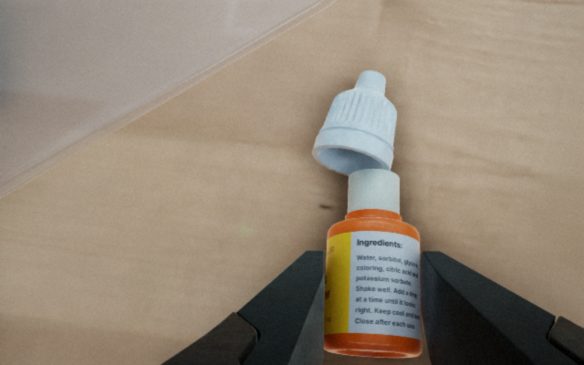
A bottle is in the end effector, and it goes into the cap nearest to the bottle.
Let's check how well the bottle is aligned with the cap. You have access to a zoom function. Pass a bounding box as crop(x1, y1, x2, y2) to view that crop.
crop(190, 45, 510, 365)
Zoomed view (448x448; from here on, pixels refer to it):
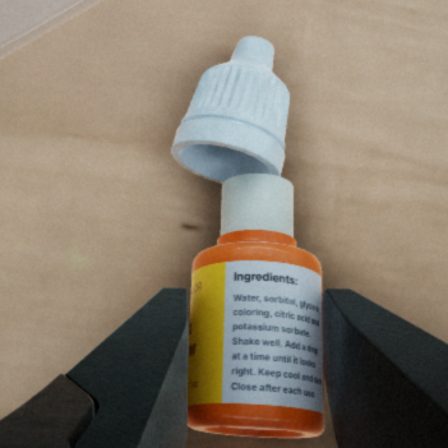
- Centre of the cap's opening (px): (224, 165)
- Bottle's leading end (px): (257, 187)
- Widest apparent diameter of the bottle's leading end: 71 px
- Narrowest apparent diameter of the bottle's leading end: 27 px
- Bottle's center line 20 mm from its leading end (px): (255, 316)
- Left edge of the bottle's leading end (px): (221, 185)
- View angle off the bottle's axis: 67.9°
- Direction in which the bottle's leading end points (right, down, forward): [0.07, -0.93, 0.36]
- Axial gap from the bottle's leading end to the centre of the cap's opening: 1.7 mm
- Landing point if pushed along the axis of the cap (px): (259, 177)
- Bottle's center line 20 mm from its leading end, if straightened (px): (226, 312)

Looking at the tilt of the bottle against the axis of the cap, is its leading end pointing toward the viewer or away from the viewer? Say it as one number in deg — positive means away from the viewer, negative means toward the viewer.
+3.1

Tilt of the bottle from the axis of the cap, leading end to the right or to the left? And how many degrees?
12.0° left

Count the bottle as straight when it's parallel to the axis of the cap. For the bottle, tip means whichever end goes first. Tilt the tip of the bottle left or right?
Right

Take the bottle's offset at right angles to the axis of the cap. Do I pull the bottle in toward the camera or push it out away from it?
Pull it in toward the camera, 1.2 mm.

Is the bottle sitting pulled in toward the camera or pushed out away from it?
Pushed out away from the camera, 1.2 mm.
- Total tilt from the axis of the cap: 12.4°
